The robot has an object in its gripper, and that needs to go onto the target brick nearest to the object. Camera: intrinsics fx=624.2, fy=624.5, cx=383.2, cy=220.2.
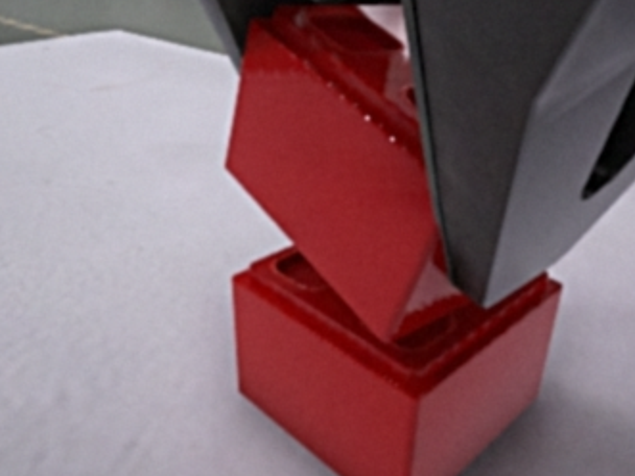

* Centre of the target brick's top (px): x=401, y=267
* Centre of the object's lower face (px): x=394, y=214
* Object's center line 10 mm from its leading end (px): x=420, y=148
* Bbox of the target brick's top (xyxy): [241, 199, 555, 375]
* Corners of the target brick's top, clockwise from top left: x=241, y=263, x=391, y=199, x=555, y=271, x=415, y=375
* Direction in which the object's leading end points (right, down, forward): [-0.29, 0.76, 0.58]
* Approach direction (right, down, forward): [-0.06, 0.89, 0.46]
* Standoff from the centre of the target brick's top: 0.007 m
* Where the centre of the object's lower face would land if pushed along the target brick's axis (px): x=390, y=260
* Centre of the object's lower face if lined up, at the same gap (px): x=405, y=221
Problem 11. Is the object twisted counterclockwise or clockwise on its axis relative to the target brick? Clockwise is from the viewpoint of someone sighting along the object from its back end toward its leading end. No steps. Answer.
Clockwise
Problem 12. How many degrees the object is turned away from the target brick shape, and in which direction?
4° clockwise
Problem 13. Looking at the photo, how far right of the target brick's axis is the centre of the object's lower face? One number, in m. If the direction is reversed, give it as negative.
-0.001
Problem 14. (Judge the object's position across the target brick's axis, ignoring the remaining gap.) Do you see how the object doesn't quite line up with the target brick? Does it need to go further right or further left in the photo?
It needs to go further right.
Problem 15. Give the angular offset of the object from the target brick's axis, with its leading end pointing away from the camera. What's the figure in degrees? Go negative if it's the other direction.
+9
